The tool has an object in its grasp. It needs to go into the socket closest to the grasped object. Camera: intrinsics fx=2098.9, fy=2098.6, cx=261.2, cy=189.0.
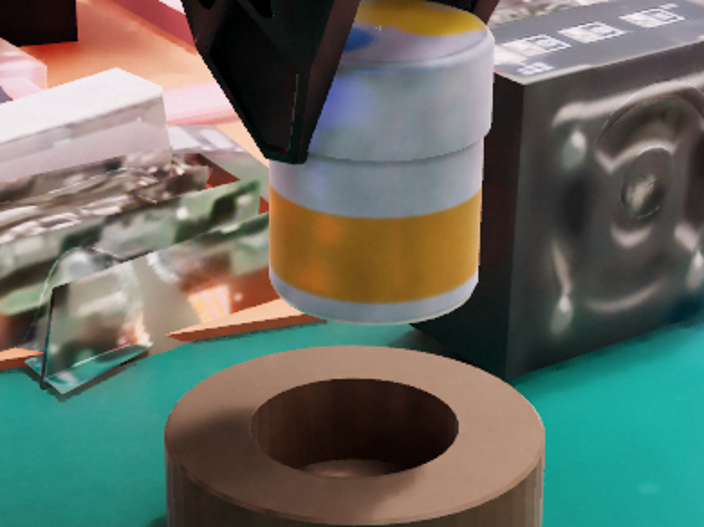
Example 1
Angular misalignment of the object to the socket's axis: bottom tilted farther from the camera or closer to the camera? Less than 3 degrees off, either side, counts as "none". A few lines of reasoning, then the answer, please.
Bottom at (373, 282)
30 mm back along its center line: (378, 90)
If it were straight, that would be at (375, 89)
The difference has a component of 0.9 px closer to the camera
At about 2.21 px/mm, that's 0.9 / 2.21 = 0.4 mm
Its tail end leans asin(0.4 / 30) = 1° that way, so its bottom points farther from the camera
Answer: none
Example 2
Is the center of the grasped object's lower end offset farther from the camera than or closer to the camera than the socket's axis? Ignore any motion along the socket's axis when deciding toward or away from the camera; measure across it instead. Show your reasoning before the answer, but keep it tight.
Bottom at (373, 282), socket at (354, 425)
Gap along the axis ≈ 25.0 mm
Pushed straight in, it lands at (372, 432)
Its miss has a component of 7.3 px closer to the camera
Scale that way ≈ 3.05 px/mm
Offset = 7.3 / 3.05 = 2.4 mm
Answer: closer
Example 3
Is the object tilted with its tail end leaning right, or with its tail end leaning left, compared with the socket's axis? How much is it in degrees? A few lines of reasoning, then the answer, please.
Bottom at (373, 282)
30 mm back along its center line: (378, 90)
If it were straight, that would be at (375, 89)
The difference has a component of 3.5 px right
At about 7.01 px/mm, that's 3.5 / 7.01 = 0.5 mm
Its tail end leans asin(0.5 / 30) = 1° that way, so its bottom points left
Answer: 1 degree right
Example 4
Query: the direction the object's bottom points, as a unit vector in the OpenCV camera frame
[0.00, 0.93, 0.37]
